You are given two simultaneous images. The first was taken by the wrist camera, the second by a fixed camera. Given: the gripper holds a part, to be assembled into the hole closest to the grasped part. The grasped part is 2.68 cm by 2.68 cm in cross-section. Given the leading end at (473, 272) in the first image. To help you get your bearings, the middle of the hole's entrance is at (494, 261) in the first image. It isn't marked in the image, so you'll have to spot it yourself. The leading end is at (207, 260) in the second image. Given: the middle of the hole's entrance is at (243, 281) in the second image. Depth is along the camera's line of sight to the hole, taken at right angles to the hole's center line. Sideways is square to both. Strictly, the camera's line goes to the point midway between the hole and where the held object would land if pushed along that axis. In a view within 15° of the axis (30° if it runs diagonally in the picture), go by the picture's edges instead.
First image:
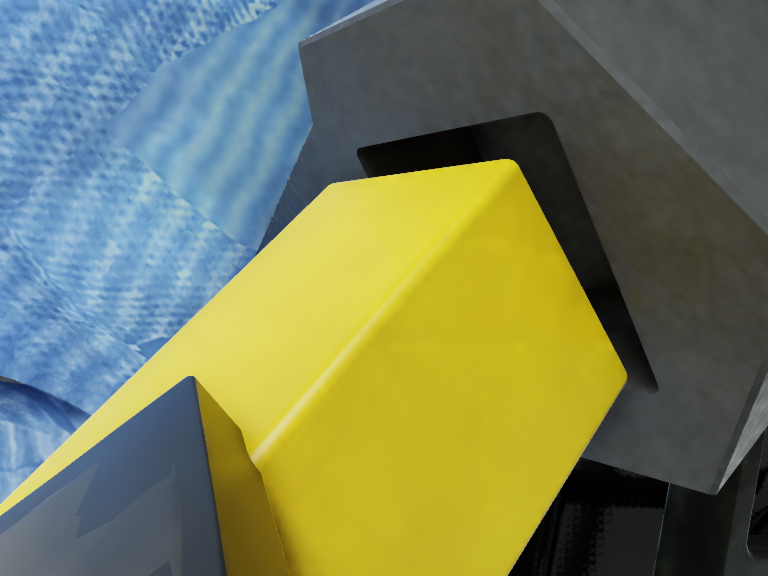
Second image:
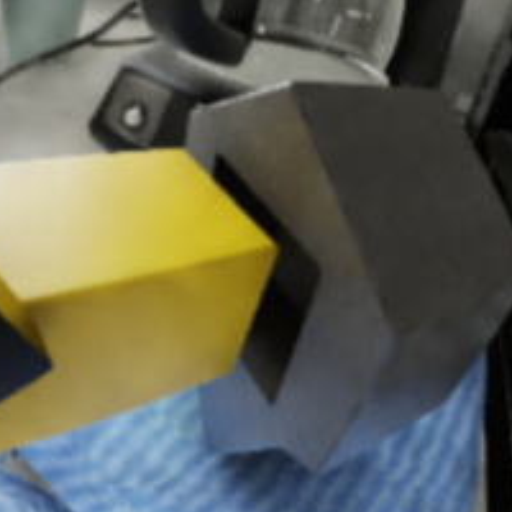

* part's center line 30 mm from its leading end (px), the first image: (287, 502)
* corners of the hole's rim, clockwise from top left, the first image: (353, 148), (547, 109), (662, 395), (459, 358)
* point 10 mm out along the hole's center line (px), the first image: (434, 311)
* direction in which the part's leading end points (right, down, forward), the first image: [0.59, -0.67, 0.46]
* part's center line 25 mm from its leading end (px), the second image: (55, 294)
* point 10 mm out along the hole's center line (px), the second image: (187, 293)
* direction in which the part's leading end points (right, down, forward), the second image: [0.72, -0.11, 0.69]
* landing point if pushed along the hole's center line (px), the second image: (240, 254)
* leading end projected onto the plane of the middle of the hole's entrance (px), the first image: (509, 242)
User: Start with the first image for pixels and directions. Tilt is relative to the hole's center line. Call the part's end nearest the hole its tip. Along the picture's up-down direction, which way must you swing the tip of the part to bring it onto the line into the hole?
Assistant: Downward
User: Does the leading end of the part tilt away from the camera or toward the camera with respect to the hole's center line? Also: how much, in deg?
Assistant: 0°
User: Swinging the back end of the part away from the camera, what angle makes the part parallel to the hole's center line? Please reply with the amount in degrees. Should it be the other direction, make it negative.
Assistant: 0
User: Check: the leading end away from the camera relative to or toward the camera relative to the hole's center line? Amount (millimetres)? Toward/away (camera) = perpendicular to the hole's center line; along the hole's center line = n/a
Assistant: toward, 4.5 mm
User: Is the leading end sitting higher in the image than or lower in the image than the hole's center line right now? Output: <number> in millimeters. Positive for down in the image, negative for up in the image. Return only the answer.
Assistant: -0.5
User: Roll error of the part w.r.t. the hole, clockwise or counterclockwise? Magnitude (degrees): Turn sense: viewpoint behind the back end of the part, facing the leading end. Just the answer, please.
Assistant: clockwise, 2°
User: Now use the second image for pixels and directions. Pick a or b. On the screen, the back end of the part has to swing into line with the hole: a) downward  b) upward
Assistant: b
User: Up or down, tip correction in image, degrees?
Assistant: Down 2°
